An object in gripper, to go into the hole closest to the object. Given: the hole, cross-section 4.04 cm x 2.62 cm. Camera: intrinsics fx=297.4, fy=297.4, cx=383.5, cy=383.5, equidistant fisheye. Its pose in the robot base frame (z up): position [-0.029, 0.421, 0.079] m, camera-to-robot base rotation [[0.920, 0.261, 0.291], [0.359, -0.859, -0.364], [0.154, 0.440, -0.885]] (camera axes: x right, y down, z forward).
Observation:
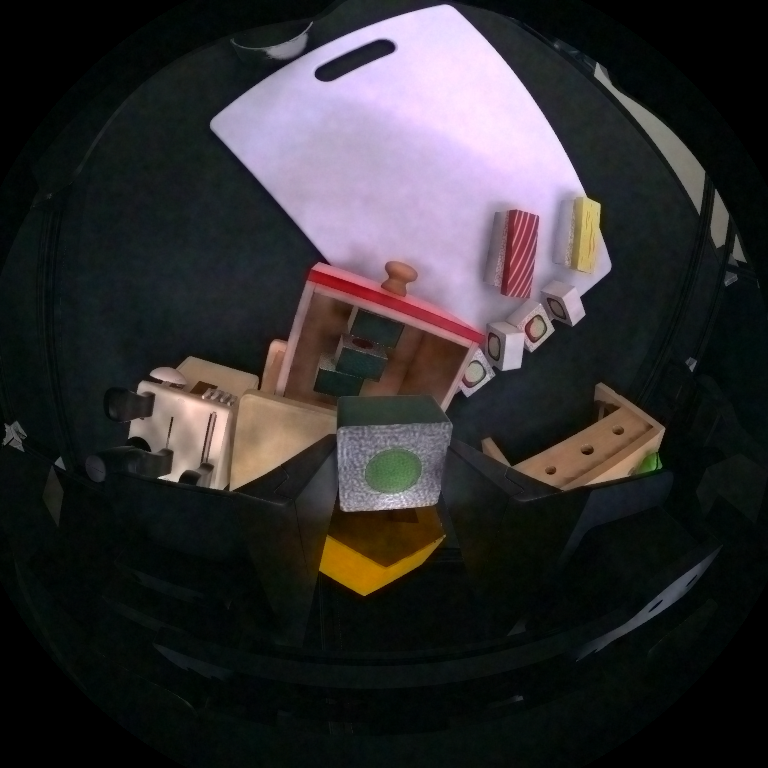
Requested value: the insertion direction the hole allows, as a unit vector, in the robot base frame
[0.00, -1.00, 0.00]
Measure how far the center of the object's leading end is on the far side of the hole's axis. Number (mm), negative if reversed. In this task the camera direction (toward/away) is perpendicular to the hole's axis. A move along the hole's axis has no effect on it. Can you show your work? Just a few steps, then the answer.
Leading end at (386, 491), hole at (373, 497)
Gap along the axis ≈ 15.9 mm
Pushed straight in, it lands at (372, 515)
Its miss has a component of 16.3 px to the near side
Scale that way ≈ 1.52 px/mm
Offset = 16.3 / 1.52 = 10.7 mm
Final answer: -10.7
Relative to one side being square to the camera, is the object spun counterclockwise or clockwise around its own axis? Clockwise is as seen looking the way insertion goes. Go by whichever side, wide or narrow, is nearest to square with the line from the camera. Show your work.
Across its leading end, its midline runs from (340, 493) to (429, 487)
Square to the camera, that would run from (341, 487) to (431, 492)
So it's rolled about 10° counterclockwise
Final answer: Counterclockwise
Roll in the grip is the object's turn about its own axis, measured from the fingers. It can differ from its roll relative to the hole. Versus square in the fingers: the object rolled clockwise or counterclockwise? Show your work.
Across its leading end, its midline runs from (340, 493) to (429, 487)
Square in the fingers, that would run from (340, 490) to (430, 490)
So it's rolled about 6° counterclockwise
Final answer: Counterclockwise
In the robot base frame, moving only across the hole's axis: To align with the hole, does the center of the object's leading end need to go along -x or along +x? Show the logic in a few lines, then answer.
Move right ≈ -3.2 mm, along [0.88, 0.00, 0.47]
Move to the far side ≈ 10.7 mm, along [0.47, 0.00, -0.88]
x: -3.2 × 0.88 + 10.7 × 0.47 = 2.2 mm
Final answer: +x
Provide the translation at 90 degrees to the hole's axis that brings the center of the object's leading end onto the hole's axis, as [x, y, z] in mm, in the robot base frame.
[2.2, 0.0, -10.9]
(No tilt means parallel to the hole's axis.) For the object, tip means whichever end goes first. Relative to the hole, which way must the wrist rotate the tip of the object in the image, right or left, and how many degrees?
Left, 18 degrees
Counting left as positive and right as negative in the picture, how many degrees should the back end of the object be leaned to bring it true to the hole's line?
-18°
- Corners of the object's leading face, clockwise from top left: (340, 475), (423, 471), (436, 505), (341, 512)
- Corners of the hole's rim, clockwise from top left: (330, 470), (407, 484), (419, 524), (331, 512)
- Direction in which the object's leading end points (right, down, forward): [-0.03, 0.93, 0.37]
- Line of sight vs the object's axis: 48°
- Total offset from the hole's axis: 11.2 mm
